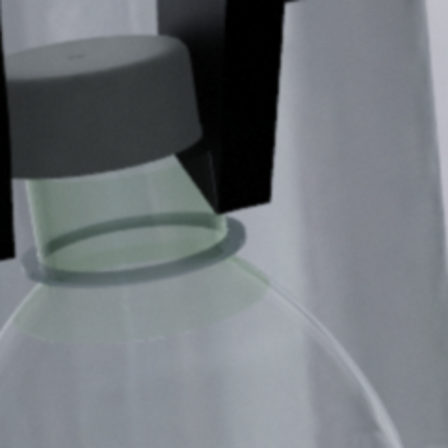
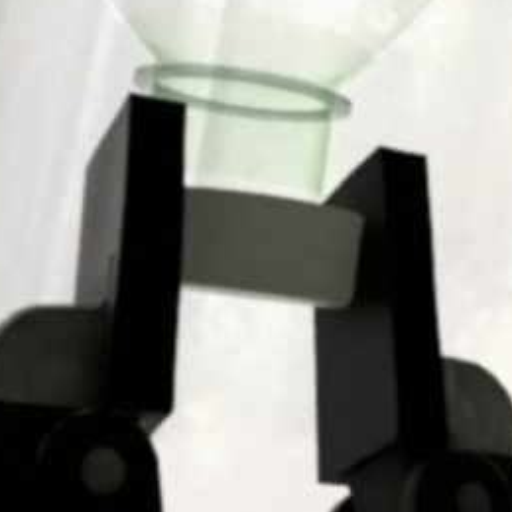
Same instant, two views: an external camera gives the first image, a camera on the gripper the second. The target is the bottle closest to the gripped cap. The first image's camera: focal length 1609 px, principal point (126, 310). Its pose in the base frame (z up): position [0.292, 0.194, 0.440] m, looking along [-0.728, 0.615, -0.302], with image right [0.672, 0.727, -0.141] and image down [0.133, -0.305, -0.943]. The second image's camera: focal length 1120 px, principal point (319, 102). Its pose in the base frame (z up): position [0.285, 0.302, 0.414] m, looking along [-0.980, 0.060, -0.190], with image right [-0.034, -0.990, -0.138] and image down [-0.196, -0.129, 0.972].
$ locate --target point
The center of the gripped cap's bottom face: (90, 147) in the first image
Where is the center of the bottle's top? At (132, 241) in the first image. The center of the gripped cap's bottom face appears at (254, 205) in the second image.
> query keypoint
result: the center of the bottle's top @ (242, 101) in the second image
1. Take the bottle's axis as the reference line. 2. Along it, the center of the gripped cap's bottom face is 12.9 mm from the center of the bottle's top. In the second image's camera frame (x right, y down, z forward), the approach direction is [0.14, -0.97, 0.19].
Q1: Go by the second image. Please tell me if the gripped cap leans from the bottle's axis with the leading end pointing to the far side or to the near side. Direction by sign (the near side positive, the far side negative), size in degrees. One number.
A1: -1
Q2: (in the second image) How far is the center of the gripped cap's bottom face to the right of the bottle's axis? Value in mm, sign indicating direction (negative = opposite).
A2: 3.6
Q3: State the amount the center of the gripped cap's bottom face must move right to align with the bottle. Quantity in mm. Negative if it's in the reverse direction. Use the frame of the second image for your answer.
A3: -3.6
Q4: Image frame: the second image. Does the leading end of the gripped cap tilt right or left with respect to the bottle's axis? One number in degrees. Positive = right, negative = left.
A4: -1
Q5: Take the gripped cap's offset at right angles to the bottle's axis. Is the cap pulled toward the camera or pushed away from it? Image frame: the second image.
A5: pushed
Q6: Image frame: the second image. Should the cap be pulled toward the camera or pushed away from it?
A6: pulled
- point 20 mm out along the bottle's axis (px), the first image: (109, 83)
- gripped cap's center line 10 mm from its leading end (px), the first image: (77, 66)
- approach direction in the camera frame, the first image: [0.14, 0.94, 0.30]
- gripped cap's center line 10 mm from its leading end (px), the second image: (244, 284)
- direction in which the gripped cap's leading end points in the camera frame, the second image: [0.12, -0.97, 0.21]
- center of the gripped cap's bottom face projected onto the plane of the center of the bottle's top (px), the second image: (269, 106)
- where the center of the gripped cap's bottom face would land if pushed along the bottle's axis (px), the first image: (105, 248)
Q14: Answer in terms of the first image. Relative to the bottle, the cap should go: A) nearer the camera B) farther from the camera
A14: B
